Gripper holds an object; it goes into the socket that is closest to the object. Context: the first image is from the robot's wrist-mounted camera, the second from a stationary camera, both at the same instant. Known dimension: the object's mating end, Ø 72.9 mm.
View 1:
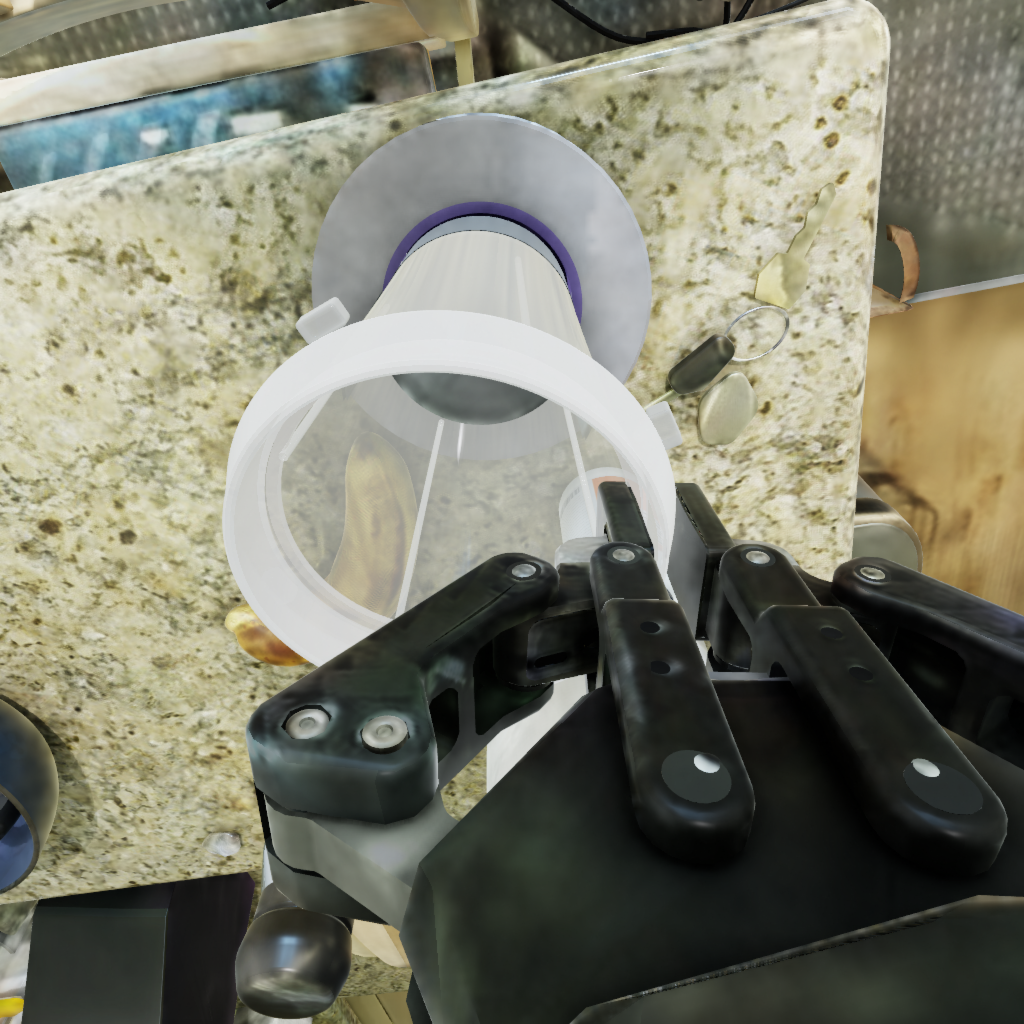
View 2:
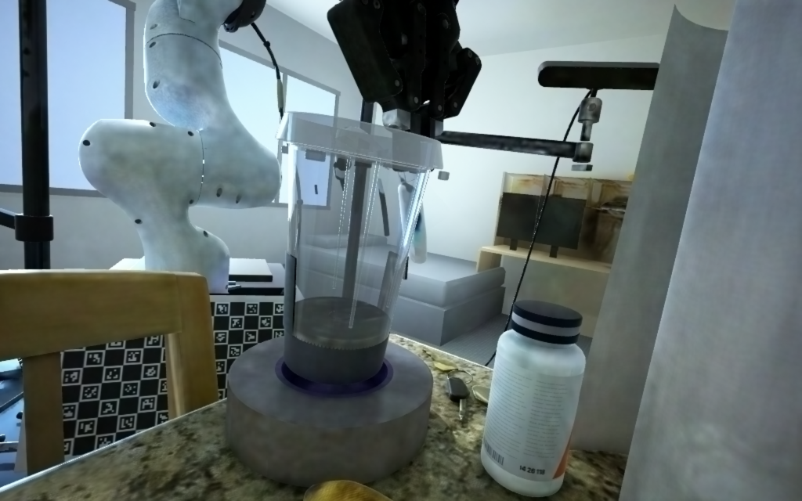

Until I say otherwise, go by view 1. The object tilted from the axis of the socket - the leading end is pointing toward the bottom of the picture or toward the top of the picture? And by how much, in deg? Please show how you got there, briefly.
Leading end at x=481, y=306
50 mm back along its center line: x=475, y=358
If it were straight, that would be at x=478, y=345
The difference has a component of 13.5 px toward the bottom of the picture
At about 2.81 px/mm, that's 13.5 / 2.81 = 4.8 mm
Its back end leans asin(4.8 / 50) = 6° that way, so its leading end points toward the top of the picture
=> 6° up

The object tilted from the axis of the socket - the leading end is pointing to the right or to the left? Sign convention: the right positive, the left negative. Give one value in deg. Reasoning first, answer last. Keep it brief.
Leading end at x=481, y=306
50 mm back along its center line: x=475, y=358
If it were straight, that would be at x=478, y=345
The difference has a component of 3.4 px to the left
At about 2.88 px/mm, that's 3.4 / 2.88 = 1.2 mm
Its back end leans asin(1.2 / 50) = 1° that way, so its leading end points to the right
=> 1

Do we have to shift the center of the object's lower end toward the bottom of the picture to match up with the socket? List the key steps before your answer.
Leading end at x=481, y=306, socket at x=482, y=310
Gap along the axis ≈ 6.2 mm
Pushed straight in, it lands at x=482, y=302
Its miss has a component of 7.5 px toward the top of the picture
Scale that way ≈ 2.43 px/mm
Offset = 7.5 / 2.43 = 3.1 mm
=> Yes
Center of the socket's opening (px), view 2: x=335, y=366
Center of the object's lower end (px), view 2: x=334, y=357
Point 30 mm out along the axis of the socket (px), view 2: x=339, y=326
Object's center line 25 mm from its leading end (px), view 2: x=338, y=325
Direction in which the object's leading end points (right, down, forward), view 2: [-0.16, 0.96, 0.22]
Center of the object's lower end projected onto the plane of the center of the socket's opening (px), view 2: x=333, y=365

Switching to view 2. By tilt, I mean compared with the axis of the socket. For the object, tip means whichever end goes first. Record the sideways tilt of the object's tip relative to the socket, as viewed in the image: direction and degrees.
Left, 2°

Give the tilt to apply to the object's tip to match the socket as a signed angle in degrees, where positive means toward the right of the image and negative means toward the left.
+2°
